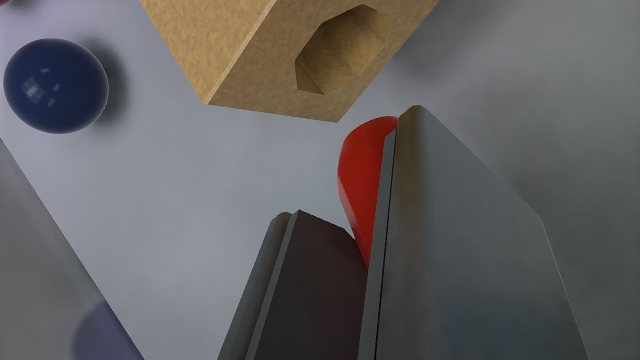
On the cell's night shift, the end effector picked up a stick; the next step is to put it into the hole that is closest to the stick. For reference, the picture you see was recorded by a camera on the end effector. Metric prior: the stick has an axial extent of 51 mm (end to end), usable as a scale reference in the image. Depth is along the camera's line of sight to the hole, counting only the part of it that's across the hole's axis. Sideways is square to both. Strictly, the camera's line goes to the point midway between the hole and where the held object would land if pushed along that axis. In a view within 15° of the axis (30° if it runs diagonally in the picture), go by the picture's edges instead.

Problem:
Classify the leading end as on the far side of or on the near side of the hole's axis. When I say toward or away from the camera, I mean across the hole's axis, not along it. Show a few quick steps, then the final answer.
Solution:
Leading end at (373, 135), hole at (342, 52)
Gap along the axis ≈ 14.8 mm
Pushed straight in, it lands at (326, 76)
Its miss has a component of 7.6 px to the far side
Scale that way ≈ 3.21 px/mm
Offset = 7.6 / 3.21 = 2.4 mm
Answer: Far side
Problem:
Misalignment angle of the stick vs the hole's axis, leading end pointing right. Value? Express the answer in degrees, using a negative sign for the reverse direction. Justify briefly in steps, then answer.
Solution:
Leading end at (373, 135)
10 mm back along its center line: (396, 186)
If it were straight, that would be at (408, 181)
The difference has a component of 13.0 px left
At about 6.39 px/mm, that's 13.0 / 6.39 = 2.0 mm
Its back end leans asin(2.0 / 10) = 12° that way, so its leading end points right
Answer: 12
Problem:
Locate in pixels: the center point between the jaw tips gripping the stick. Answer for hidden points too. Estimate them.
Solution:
(399, 223)
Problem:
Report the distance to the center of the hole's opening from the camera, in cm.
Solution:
9.5 cm
